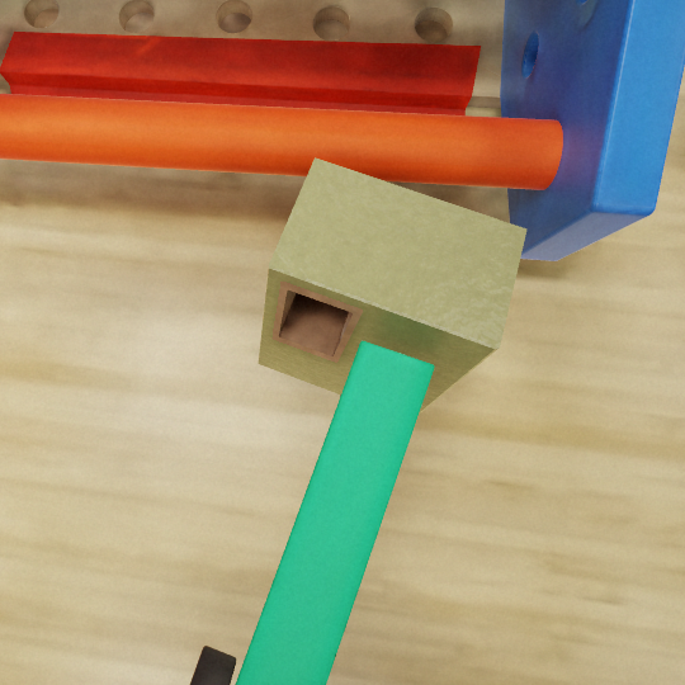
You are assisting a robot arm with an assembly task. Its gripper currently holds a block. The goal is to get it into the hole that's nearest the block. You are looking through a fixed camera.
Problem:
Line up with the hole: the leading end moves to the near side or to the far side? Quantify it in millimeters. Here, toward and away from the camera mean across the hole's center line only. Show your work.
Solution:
Leading end at (396, 363), hole at (312, 326)
Gap along the axis ≈ 8.2 mm
Pushed straight in, it lands at (406, 330)
Its miss has a component of 25.7 px to the near side
Scale that way ≈ 1.78 px/mm
Offset = 25.7 / 1.78 = 14.4 mm
Answer: 14.4 mm to the far side
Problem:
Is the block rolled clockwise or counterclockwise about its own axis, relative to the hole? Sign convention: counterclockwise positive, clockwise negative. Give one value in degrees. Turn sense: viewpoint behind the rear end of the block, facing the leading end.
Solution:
10
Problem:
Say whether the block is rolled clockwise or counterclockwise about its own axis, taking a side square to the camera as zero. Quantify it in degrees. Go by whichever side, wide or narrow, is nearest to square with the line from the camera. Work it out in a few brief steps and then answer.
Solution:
Across its leading end, its midline runs from (363, 352) to (430, 375)
Square to the camera, that would run from (363, 351) to (430, 375)
So it's rolled about 2° counterclockwise
Answer: 2 deg counterclockwise
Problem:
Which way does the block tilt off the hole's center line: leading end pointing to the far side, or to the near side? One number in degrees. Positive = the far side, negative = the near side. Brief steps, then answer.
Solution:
If it were straight, the block would be seen about 67° from end-on
It's seen about 81° from end-on
Its rear end leans 81 - 67 = 14° to the far side, so its leading end points to the near side
Answer: -14
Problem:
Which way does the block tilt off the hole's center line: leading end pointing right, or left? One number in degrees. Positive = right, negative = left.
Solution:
1
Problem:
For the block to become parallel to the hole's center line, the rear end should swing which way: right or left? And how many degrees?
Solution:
1 deg right
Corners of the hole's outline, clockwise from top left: (287, 289), (353, 313), (333, 357), (278, 336)
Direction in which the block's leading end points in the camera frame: [0.36, -0.92, 0.15]
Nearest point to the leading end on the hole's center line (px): (301, 355)
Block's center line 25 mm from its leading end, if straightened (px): (362, 473)
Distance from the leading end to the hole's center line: 25.5 mm
